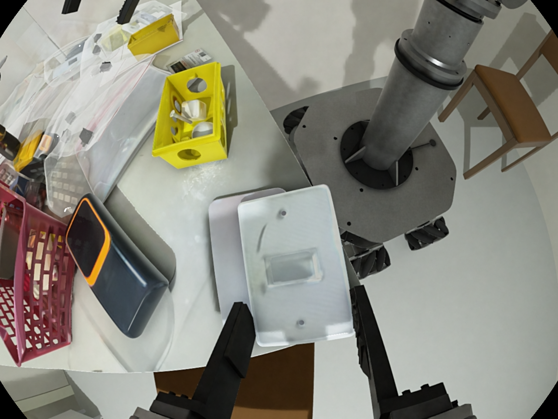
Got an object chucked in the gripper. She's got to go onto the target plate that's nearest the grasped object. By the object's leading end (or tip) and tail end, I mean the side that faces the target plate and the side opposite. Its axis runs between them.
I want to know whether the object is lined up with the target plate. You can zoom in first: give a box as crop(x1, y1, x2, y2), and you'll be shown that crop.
crop(190, 110, 450, 370)
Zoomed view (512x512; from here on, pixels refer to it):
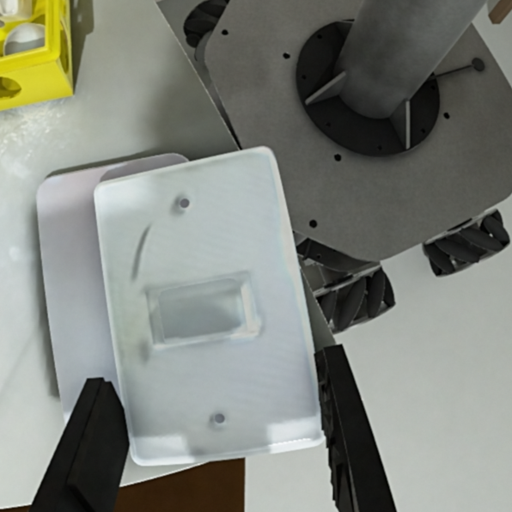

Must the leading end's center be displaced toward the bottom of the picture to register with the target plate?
No

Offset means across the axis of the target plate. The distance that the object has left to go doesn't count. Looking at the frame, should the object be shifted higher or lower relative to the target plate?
Higher

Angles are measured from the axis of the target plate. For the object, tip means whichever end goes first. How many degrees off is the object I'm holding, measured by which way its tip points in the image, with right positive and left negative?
8°

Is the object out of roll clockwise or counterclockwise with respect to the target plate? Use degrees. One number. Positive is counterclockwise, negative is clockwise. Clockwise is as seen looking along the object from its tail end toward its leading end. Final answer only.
0

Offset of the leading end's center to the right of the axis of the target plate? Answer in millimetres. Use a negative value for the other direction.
30.5

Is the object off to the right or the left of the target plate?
It's off to the right.

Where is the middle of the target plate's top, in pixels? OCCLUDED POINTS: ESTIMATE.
[126, 302]

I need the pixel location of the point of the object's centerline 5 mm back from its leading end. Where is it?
[201, 310]

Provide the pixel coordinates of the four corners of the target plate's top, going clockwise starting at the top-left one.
[33, 178], [187, 149], [235, 431], [68, 448]

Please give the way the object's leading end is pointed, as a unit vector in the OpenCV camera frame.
[0.24, 0.24, 0.94]

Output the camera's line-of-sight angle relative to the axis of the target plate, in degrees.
12 degrees

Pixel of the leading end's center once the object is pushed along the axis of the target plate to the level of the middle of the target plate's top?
[204, 310]
